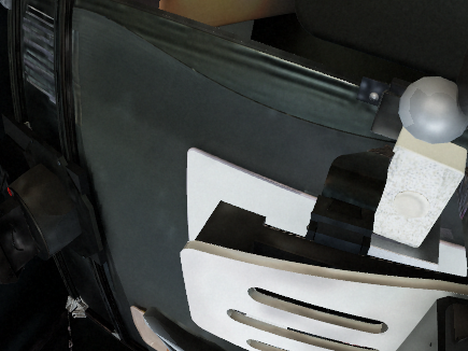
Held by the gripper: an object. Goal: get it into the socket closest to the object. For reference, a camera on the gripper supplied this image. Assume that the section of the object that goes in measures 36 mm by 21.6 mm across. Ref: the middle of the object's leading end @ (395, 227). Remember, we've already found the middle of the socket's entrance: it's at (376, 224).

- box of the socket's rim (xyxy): [342, 205, 408, 246]
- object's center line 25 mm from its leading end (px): (406, 202)
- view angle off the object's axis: 41 degrees
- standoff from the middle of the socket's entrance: 4 mm
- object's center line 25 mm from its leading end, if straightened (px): (406, 196)
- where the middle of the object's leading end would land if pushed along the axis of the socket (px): (393, 231)
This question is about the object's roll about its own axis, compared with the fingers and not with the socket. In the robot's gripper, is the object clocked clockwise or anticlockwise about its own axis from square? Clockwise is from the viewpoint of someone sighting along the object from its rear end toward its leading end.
clockwise
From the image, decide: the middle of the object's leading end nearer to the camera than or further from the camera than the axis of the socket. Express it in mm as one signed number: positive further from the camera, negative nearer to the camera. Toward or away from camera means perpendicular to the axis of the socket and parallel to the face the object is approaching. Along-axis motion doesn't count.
-1
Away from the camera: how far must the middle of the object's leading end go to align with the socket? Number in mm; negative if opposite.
+1
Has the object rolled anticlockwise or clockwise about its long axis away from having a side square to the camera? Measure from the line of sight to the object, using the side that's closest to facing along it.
anticlockwise
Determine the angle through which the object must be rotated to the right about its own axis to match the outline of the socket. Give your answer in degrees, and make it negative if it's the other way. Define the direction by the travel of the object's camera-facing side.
+3
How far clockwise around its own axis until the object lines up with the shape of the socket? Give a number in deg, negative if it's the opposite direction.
-3
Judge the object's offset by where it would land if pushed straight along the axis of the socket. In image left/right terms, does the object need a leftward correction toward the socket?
Yes
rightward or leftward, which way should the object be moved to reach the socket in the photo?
leftward
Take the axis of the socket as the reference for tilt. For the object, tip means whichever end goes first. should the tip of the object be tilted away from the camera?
no
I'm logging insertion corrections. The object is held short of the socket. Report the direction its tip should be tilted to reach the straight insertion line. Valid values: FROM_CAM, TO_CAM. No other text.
TO_CAM
